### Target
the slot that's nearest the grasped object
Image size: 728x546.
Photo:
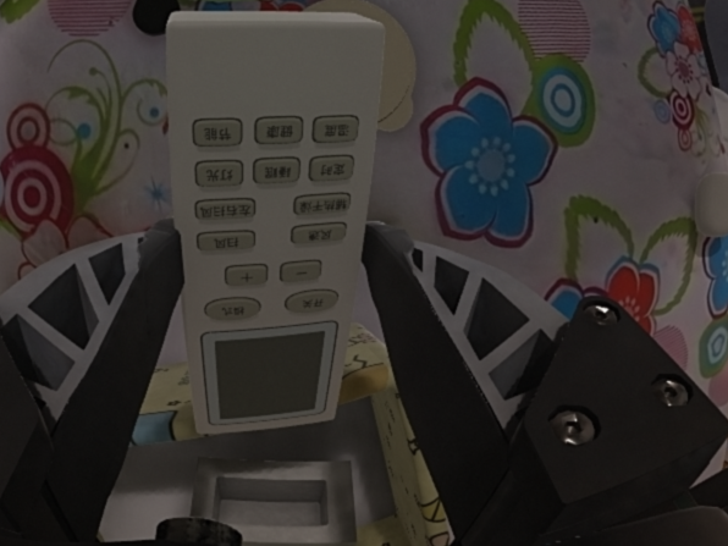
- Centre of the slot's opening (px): [270, 502]
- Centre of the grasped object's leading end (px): [262, 407]
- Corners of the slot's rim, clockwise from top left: [216, 476], [326, 479], [328, 526], [211, 522]
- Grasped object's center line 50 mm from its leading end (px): [265, 297]
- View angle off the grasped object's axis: 37 deg
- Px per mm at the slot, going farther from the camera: 1.9
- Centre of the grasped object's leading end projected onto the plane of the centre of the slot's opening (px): [262, 487]

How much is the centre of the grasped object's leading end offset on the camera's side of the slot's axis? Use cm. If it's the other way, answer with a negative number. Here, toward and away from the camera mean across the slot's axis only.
-0.74

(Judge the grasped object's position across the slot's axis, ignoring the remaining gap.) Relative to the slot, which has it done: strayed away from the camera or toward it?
away

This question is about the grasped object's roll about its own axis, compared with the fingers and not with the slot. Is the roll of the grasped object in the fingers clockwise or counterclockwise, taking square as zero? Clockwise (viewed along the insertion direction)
Counterclockwise

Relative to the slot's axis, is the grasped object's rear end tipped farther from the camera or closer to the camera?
Farther

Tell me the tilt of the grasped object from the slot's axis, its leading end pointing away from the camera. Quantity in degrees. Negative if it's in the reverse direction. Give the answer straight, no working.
-6

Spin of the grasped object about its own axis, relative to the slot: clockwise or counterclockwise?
Counterclockwise

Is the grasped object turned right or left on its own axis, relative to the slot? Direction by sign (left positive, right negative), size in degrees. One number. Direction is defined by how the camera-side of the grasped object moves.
-11

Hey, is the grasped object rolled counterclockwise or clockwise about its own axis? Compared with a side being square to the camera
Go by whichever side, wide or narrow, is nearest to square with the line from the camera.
Counterclockwise
